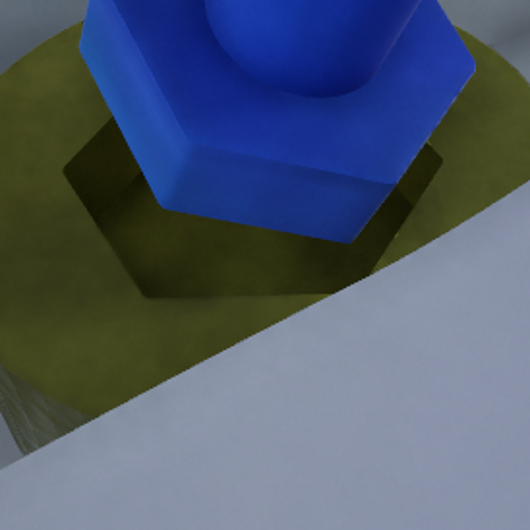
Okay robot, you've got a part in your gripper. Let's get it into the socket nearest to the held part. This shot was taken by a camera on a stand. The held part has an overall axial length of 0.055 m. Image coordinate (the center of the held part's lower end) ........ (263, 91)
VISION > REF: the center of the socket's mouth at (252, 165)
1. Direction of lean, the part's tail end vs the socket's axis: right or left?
right
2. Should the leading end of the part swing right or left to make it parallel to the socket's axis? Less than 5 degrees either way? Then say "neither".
right
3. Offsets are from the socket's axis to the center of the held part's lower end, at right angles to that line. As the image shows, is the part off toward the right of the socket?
Yes
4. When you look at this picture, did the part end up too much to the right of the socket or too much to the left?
right
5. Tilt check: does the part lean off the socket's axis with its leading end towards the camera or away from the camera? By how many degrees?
away, 13 degrees
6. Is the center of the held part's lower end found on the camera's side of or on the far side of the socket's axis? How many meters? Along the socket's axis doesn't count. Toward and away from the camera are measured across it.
far side, 0.0013 m
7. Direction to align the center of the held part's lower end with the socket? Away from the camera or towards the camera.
towards
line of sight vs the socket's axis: 47 degrees
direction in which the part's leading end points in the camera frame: [-0.32, 0.39, 0.86]
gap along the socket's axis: 0.0120 m
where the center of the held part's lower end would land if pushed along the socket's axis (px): (266, 158)
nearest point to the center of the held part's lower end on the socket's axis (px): (247, 98)
